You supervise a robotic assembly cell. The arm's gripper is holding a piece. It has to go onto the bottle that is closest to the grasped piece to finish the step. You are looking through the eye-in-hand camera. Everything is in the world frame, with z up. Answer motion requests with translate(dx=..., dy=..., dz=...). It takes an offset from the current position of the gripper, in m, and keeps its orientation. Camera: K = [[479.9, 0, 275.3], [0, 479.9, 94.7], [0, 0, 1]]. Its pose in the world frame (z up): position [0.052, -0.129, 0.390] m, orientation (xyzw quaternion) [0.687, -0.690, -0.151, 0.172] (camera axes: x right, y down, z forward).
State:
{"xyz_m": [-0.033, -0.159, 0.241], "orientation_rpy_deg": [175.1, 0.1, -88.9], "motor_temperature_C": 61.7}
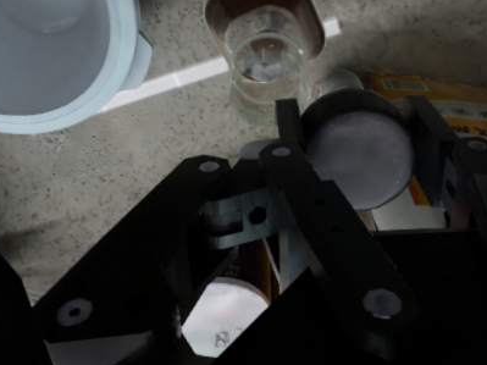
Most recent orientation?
[175.1, 0.1, -88.9]
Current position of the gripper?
[-0.033, -0.159, 0.241]
